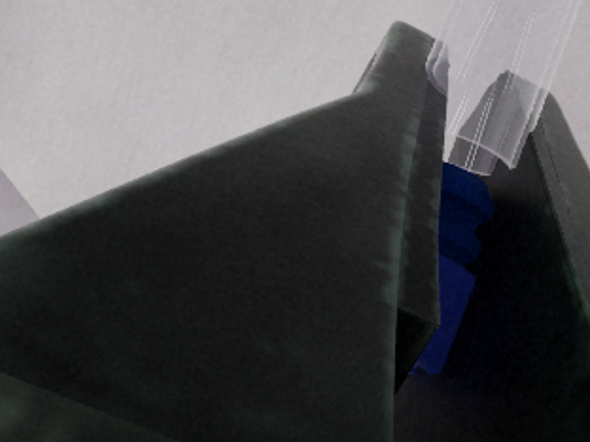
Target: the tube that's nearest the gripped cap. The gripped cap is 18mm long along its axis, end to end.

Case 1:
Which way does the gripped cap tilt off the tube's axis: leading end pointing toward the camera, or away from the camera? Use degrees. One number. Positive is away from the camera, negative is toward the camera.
6
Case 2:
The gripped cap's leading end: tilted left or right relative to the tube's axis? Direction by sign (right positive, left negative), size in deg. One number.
0
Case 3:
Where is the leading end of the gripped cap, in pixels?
[450, 177]
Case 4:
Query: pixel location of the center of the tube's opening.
[458, 151]
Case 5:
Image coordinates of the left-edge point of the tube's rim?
[406, 131]
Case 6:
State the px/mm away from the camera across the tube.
2.6
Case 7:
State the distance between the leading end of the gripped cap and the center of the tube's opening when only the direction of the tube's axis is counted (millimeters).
2.2
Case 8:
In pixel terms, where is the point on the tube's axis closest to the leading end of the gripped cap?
[449, 172]
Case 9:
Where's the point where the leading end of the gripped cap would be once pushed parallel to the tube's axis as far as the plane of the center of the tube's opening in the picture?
[459, 156]
